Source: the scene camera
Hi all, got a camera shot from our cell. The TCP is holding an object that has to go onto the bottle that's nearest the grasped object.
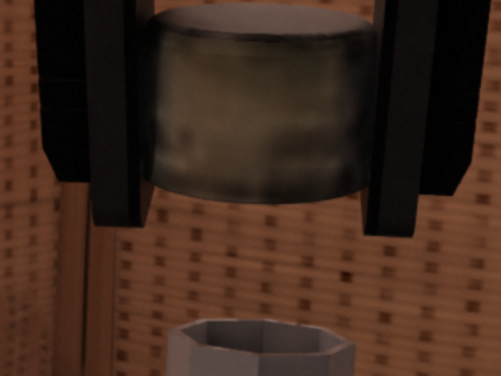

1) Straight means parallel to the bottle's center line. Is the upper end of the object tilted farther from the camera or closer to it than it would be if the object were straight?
closer

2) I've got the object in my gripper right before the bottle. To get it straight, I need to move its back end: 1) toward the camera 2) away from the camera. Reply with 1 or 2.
2

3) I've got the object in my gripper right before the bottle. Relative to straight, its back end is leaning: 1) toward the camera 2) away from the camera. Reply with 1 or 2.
1

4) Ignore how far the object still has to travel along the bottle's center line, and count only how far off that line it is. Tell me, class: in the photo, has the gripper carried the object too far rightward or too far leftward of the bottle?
It has carried it too far leftward.

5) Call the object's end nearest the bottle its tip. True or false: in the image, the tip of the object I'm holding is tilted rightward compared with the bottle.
True

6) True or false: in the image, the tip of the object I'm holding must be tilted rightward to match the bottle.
False

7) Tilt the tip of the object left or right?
Left
